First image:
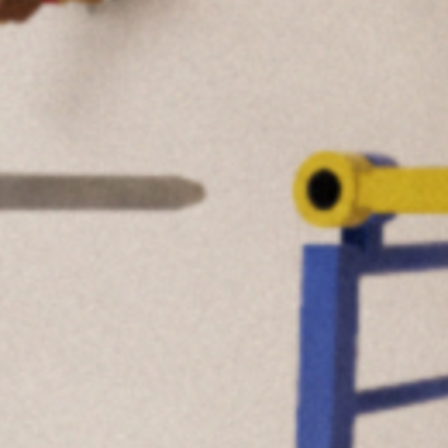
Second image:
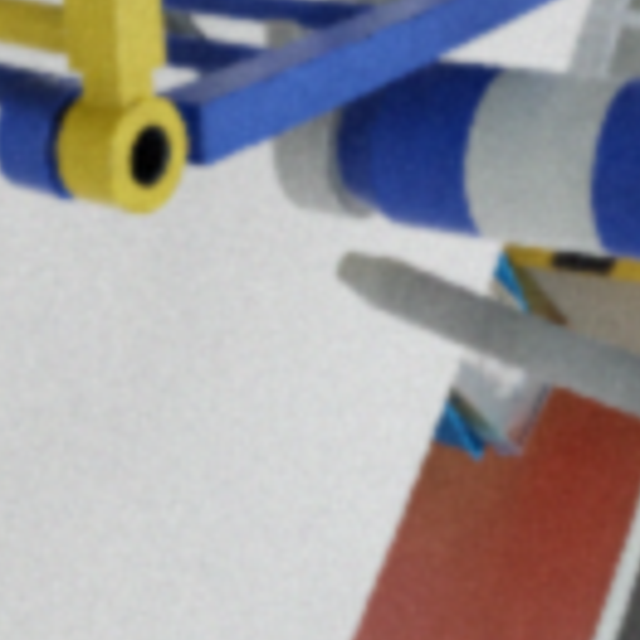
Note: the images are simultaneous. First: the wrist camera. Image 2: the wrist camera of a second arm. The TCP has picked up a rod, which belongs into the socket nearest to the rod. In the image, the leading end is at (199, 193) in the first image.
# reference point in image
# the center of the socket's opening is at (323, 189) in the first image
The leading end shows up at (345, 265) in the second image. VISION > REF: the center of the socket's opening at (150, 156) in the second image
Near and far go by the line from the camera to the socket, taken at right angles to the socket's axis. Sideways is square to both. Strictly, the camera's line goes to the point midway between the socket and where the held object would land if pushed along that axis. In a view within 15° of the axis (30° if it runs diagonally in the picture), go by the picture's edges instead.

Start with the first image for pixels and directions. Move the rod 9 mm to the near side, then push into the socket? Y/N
No. Swing the rod's back end 14.0 degrees to the near side, pivoting on its leading end. Then make that move, and guide it straight in.
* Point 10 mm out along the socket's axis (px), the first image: (291, 190)
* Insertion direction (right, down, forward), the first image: [0.71, -0.09, 0.70]
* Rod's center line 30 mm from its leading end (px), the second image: (600, 371)
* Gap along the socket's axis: 25 mm
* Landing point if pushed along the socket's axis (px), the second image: (159, 226)
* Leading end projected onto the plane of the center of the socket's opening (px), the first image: (283, 192)
